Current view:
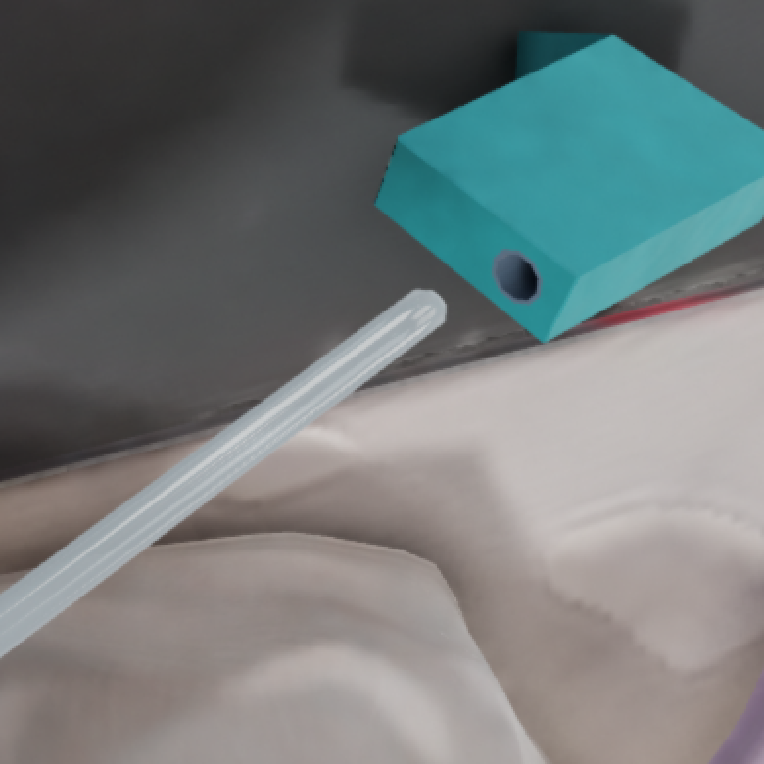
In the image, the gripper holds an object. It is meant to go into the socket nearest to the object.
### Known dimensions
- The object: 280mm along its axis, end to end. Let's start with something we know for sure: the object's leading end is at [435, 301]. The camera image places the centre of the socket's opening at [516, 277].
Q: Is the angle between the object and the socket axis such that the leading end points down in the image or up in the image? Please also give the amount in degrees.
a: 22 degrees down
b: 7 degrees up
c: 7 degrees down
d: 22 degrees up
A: b
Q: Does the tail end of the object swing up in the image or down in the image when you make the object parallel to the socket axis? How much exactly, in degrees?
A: 7 degrees up
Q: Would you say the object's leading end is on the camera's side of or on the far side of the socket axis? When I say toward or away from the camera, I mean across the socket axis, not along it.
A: camera's side
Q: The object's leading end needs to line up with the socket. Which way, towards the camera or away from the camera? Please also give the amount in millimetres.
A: 1.3 mm away
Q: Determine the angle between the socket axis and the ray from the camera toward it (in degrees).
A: 48
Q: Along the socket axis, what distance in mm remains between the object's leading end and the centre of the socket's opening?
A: 16.9 mm
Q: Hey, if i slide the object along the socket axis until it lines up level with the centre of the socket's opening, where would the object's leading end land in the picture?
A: [512, 260]
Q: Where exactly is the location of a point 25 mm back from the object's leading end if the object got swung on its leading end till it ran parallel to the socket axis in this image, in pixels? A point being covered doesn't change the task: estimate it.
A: [315, 364]
